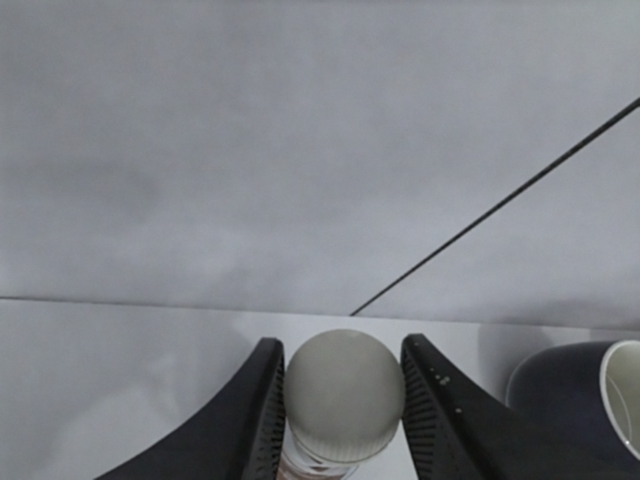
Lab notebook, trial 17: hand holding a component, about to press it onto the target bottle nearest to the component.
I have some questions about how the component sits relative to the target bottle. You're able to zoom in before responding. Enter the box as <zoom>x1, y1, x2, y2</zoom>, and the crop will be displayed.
<zoom>220, 230, 470, 480</zoom>
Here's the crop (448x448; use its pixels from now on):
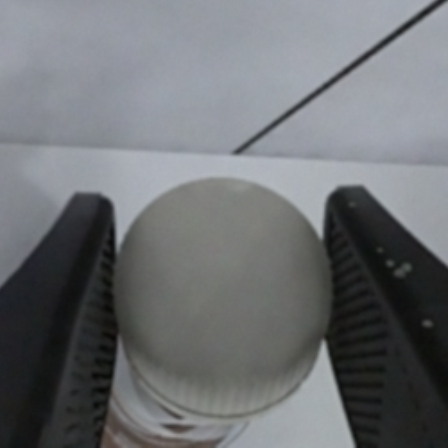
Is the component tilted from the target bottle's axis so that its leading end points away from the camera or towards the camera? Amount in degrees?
Away, 15 degrees
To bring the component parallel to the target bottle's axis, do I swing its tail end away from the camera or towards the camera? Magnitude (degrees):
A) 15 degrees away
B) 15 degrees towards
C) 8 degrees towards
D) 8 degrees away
A
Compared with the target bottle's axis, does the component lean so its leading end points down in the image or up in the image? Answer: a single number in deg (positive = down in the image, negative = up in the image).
20
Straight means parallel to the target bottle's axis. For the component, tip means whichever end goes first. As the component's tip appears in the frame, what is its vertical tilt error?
Tip tilted down
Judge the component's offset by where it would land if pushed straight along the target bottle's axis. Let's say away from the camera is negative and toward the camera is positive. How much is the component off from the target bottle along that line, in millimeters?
-1 mm
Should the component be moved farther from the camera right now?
No
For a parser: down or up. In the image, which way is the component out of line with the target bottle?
up
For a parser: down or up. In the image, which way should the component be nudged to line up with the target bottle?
down
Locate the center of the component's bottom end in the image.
[220, 313]
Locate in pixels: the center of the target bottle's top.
[202, 352]
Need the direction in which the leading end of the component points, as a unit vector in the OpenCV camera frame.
[0.02, 0.67, 0.74]
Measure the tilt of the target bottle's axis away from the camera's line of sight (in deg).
20 degrees
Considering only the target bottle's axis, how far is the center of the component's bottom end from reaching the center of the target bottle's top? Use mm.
9 mm
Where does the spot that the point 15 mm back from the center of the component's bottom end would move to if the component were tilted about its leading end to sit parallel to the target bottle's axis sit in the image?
[258, 303]
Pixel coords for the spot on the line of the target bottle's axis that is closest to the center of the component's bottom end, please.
[222, 349]
